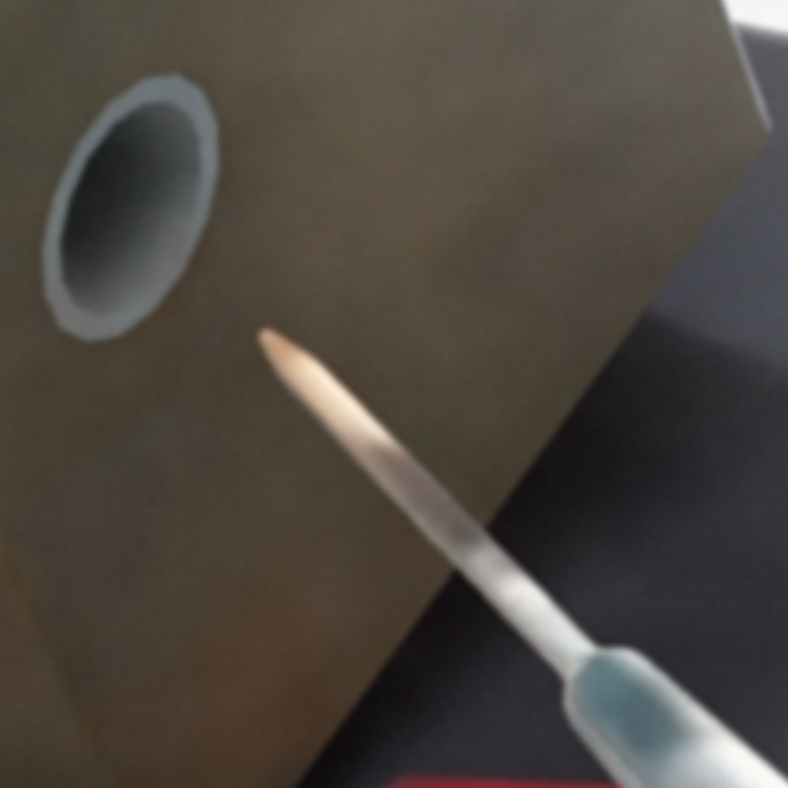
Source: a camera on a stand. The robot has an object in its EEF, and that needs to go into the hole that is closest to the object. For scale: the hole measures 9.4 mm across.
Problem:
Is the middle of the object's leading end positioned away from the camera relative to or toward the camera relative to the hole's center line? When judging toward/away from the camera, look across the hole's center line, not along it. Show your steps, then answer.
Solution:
Leading end at (263, 334), hole at (131, 208)
Gap along the axis ≈ 4.0 mm
Pushed straight in, it lands at (189, 303)
Its miss has a component of 90.2 px away from the camera
Scale that way ≈ 12.54 px/mm
Offset = 90.2 / 12.54 = 7.2 mm
Final answer: Away
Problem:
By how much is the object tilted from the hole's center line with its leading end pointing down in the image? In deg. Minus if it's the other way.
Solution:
-18
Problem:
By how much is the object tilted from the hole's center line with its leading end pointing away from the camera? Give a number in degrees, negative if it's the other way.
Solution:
7
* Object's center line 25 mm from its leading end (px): (606, 688)
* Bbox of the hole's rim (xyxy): [60, 100, 201, 316]
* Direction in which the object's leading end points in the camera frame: [-0.59, -0.60, 0.54]
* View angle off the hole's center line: 58°
